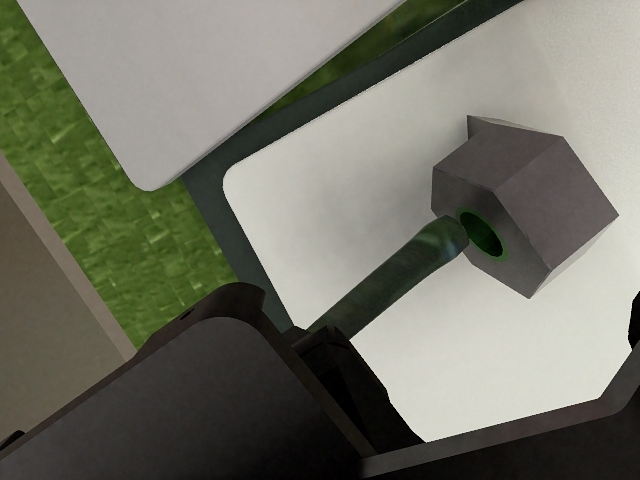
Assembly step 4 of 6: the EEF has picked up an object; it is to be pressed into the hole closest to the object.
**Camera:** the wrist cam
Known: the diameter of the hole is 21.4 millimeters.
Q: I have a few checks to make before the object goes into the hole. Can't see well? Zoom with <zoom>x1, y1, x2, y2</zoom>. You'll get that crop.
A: <zoom>350, 140, 590, 380</zoom>
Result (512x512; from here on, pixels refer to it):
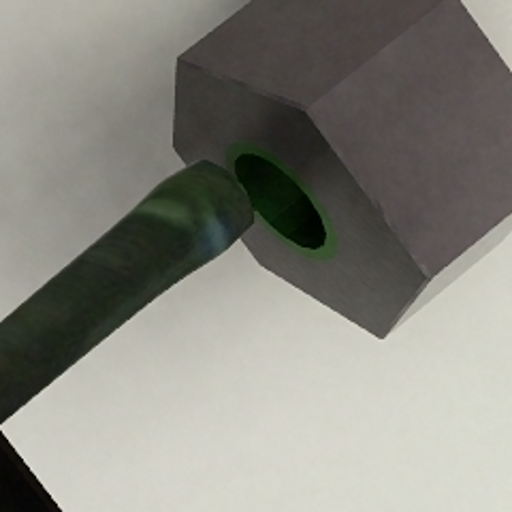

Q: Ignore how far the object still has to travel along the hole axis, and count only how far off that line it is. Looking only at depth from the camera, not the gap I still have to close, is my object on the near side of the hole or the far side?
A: It's on the far side.

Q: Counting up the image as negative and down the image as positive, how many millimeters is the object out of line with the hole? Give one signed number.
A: -8 mm

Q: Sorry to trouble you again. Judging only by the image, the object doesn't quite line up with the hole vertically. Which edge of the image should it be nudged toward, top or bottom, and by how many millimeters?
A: Bottom, 8 mm

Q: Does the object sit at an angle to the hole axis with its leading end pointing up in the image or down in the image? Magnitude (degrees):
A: up, 1 deg
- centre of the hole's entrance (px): (278, 201)
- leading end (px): (231, 185)
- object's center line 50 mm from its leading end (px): (20, 355)
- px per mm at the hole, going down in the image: 5.7
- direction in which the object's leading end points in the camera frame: [0.79, -0.61, 0.09]
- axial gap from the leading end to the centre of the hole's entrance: 4 mm
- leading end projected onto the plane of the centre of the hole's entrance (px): (246, 173)
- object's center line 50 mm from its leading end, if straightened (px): (18, 352)
